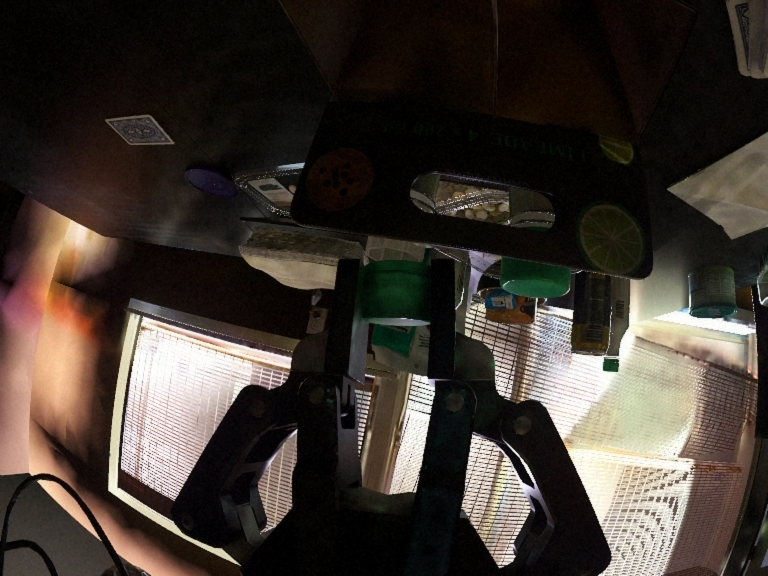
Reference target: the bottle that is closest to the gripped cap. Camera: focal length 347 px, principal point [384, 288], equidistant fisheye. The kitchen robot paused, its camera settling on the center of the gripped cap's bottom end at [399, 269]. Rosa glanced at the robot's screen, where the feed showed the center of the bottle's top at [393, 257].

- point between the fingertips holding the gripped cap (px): [399, 270]
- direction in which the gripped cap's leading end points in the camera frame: [0.05, -0.98, 0.21]
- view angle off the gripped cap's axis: 75 degrees
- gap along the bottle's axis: 3.5 mm
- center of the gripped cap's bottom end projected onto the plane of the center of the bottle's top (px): [401, 260]
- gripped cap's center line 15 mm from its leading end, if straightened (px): [391, 312]
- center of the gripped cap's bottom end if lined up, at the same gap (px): [391, 267]
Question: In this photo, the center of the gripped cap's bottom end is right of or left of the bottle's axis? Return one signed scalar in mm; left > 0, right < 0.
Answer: -3.0
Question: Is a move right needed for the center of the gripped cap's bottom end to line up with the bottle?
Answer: no
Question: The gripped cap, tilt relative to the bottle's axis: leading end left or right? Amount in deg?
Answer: left, 8 degrees
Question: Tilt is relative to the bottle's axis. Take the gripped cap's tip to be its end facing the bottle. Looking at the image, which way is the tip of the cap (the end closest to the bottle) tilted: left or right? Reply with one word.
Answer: left
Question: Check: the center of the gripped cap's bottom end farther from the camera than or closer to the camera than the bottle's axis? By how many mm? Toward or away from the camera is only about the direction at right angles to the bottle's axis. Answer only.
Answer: farther, 1.6 mm
